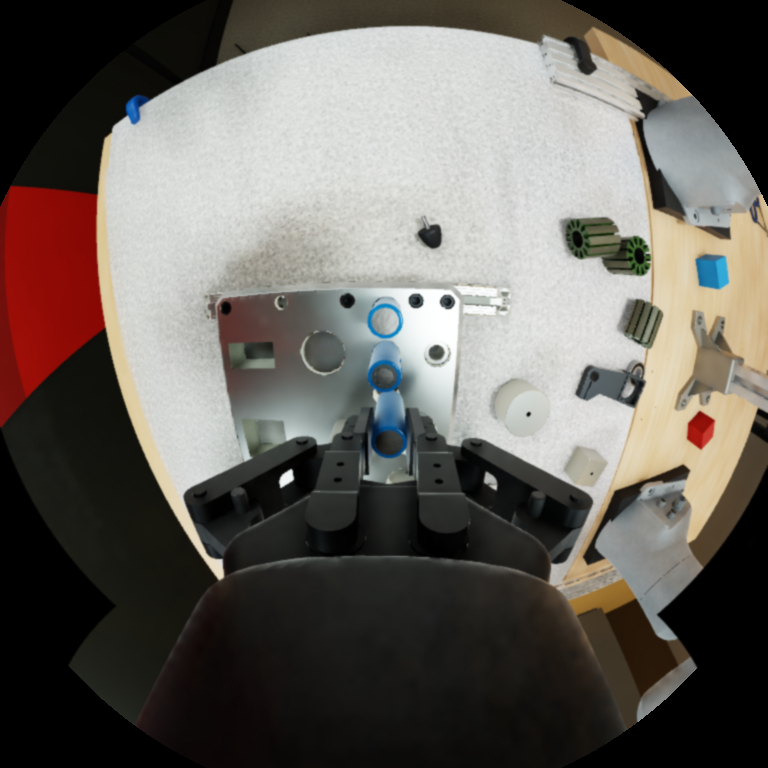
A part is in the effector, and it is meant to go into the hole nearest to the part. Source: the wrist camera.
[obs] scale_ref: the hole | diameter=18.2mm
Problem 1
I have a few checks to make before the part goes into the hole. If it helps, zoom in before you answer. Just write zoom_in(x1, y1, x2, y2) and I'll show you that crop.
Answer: zoom_in(350, 350, 470, 470)
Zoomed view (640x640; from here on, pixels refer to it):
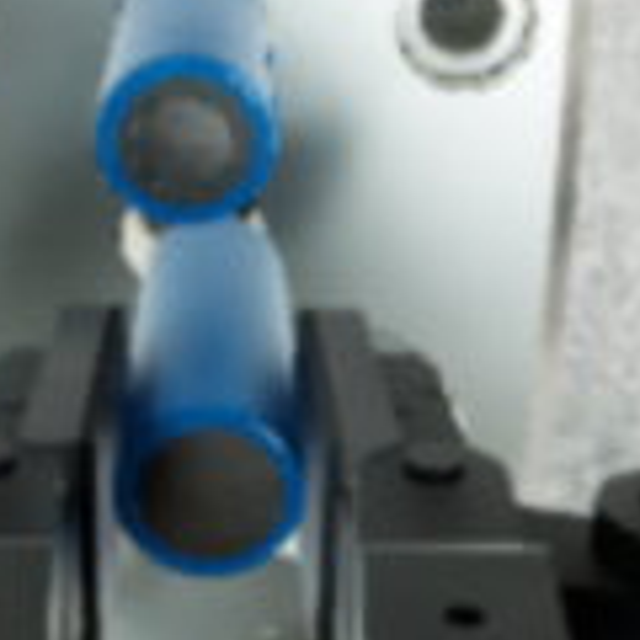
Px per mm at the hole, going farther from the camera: 6.9
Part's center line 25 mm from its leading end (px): (212, 346)
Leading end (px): (213, 277)
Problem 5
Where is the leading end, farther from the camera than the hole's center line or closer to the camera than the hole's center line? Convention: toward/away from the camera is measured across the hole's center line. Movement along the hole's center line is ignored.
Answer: Farther
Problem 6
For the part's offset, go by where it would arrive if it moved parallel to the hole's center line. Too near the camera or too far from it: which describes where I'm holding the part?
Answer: Too far from it.
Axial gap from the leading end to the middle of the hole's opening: 7 mm
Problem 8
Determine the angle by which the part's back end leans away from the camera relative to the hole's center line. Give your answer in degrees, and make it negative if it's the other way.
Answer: -5
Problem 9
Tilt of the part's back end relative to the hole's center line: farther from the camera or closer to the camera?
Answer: Closer
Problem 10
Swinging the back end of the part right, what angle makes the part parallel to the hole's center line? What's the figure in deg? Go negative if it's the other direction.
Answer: 1
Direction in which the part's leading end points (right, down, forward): [0.03, -0.26, 0.96]
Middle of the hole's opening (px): (191, 237)
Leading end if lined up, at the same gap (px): (191, 257)
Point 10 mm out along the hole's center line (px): (191, 267)
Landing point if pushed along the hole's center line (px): (213, 256)
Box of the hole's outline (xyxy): [123, 173, 260, 299]
